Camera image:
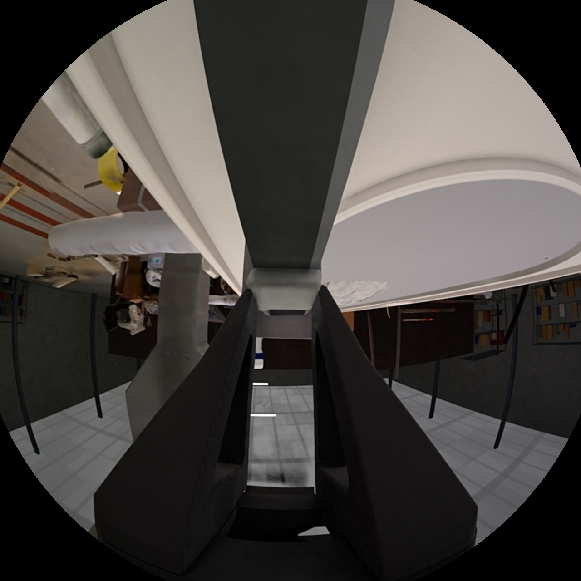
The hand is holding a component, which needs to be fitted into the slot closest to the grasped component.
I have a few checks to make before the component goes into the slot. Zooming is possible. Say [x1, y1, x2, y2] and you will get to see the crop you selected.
[160, 170, 430, 440]
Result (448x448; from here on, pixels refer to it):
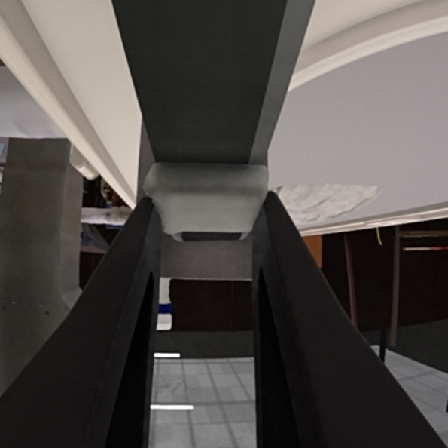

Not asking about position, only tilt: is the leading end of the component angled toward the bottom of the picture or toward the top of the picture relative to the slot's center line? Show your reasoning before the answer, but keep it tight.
Leading end at (208, 223)
50 mm back along its center line: (211, 99)
If it were straight, that would be at (198, 186)
The difference has a component of 90.3 px toward the top of the picture
At about 8.8 px/mm, that's 90.3 / 8.8 = 10.3 mm
Its rear end leans asin(10.3 / 50) = 12° that way, so its leading end points toward the bottom of the picture
Final answer: Down

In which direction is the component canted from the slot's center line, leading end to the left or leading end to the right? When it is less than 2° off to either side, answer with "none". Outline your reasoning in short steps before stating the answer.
Leading end at (208, 223)
50 mm back along its center line: (211, 99)
If it were straight, that would be at (198, 186)
The difference has a component of 11.4 px to the right
At about 9.24 px/mm, that's 11.4 / 9.24 = 1.2 mm
Its rear end leans asin(1.2 / 50) = 1° that way, so its leading end points to the left
Final answer: none

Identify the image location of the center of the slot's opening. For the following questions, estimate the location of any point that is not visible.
(210, 228)

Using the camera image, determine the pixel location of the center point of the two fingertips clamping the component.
(206, 209)

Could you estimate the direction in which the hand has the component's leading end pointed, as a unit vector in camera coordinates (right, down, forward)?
[-0.03, 0.34, 0.94]

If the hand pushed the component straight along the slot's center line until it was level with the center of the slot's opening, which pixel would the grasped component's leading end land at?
(209, 228)

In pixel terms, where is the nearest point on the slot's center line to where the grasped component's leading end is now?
(208, 221)

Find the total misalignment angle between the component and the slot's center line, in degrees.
12
